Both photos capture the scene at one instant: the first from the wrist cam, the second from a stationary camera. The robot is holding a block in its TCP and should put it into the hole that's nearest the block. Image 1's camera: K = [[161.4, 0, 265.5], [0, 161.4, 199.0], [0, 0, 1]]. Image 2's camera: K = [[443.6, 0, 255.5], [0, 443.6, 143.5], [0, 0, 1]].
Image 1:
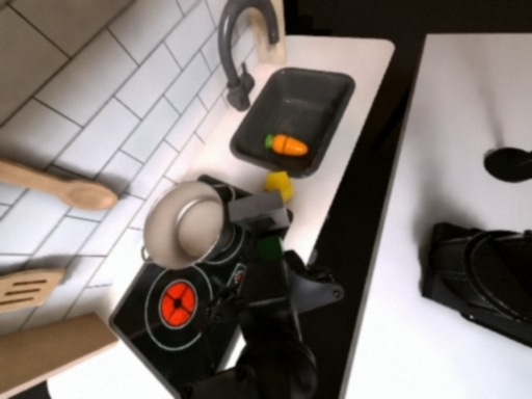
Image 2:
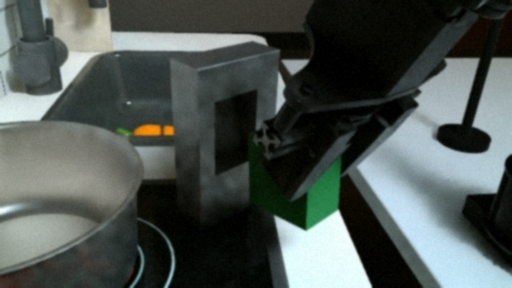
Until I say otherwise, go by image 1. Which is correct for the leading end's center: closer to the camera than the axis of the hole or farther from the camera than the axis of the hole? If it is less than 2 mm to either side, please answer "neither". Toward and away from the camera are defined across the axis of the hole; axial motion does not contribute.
Farther
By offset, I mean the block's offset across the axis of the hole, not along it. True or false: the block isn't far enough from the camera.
False
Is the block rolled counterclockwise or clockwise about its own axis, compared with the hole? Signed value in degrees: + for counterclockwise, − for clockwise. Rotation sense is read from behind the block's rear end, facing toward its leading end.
-1
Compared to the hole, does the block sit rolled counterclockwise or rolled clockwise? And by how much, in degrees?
Clockwise, 1 degree
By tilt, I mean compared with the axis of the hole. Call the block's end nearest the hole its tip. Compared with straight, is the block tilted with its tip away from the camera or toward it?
It's tilted with its tip away from the camera.
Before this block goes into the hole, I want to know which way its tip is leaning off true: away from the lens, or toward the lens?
Away from the lens
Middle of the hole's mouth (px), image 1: (262, 223)
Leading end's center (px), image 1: (270, 240)
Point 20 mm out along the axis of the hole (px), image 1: (265, 240)
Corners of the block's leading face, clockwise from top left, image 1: (256, 239), (278, 234), (282, 240), (263, 245)
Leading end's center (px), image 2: (265, 161)
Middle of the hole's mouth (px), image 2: (236, 132)
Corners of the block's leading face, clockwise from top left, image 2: (247, 133), (282, 120), (281, 185), (249, 202)
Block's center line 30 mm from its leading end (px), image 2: (311, 179)
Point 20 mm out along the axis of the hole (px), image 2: (262, 146)
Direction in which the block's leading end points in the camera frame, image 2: [-0.71, -0.27, 0.65]
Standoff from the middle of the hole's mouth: 19.6 mm
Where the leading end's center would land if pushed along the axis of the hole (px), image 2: (240, 147)
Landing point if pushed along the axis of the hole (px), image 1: (267, 224)
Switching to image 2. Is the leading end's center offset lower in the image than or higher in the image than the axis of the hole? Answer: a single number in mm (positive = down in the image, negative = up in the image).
6.1
